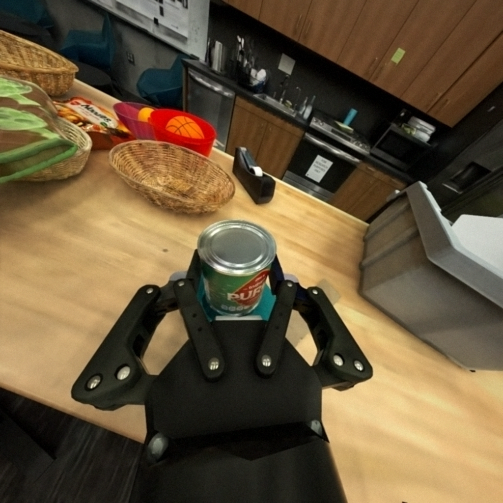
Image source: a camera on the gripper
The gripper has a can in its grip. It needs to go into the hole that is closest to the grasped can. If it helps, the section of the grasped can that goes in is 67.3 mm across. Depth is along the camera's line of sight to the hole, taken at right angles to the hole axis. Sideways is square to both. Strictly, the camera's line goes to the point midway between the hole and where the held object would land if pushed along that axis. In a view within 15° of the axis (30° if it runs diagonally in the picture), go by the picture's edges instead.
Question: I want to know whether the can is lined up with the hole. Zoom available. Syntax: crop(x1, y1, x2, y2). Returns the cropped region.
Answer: crop(170, 220, 310, 360)
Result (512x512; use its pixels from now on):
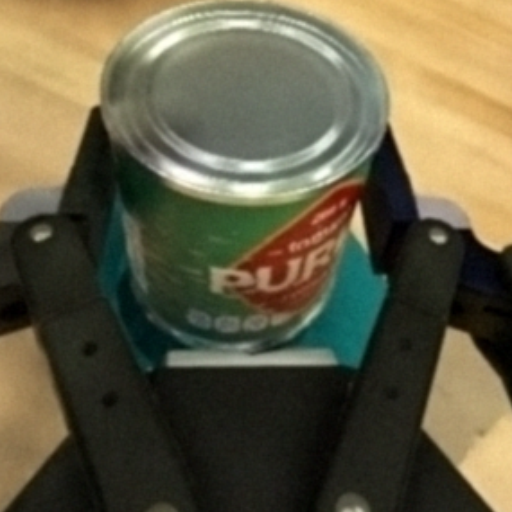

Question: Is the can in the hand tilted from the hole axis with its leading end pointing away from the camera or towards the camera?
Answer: towards

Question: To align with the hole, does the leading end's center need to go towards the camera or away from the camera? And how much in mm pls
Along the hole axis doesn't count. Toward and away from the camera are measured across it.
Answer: 4 mm towards

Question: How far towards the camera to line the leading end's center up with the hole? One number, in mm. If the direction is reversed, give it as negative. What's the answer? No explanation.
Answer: 4

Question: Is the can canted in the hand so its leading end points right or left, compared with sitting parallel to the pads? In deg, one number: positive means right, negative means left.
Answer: 0.2

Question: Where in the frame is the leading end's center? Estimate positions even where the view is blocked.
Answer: (235, 251)

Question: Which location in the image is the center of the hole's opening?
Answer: (220, 280)

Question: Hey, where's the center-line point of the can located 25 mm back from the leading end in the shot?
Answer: (239, 206)

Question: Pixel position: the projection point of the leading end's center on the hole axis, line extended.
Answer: (231, 261)

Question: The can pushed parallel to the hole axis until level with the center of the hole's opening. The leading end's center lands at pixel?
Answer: (224, 270)
